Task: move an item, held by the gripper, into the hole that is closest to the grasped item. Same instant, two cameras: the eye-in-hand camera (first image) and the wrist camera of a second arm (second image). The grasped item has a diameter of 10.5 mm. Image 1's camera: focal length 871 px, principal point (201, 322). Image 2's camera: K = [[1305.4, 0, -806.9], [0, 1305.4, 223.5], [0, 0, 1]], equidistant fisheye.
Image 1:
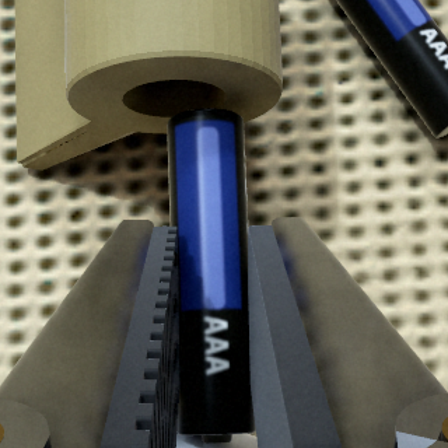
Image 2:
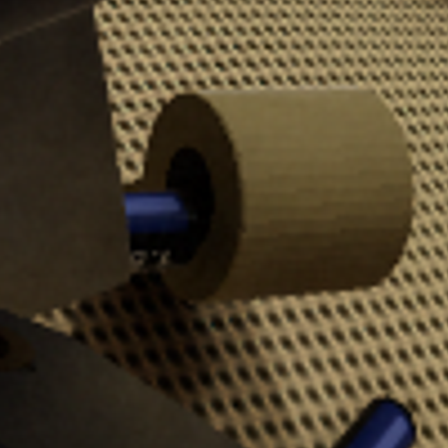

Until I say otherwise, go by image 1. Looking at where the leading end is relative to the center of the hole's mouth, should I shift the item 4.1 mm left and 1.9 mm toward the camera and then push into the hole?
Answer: Yes. It's already straight, so go ahead.
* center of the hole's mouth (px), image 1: (174, 99)
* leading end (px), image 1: (205, 118)
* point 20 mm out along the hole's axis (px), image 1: (179, 244)
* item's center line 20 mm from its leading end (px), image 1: (210, 261)
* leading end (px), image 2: (182, 229)
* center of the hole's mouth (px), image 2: (188, 197)
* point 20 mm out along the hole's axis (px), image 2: (69, 203)
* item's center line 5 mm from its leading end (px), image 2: (154, 230)
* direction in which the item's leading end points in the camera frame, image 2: [0.98, -0.04, -0.21]
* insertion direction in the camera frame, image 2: [0.98, -0.05, -0.22]
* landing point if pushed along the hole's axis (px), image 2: (195, 228)
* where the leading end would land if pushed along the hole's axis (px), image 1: (204, 103)
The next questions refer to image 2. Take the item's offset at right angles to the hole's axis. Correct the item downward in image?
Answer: No
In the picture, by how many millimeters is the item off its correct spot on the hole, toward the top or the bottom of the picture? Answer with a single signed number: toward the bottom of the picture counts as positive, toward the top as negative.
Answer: +4.3 mm
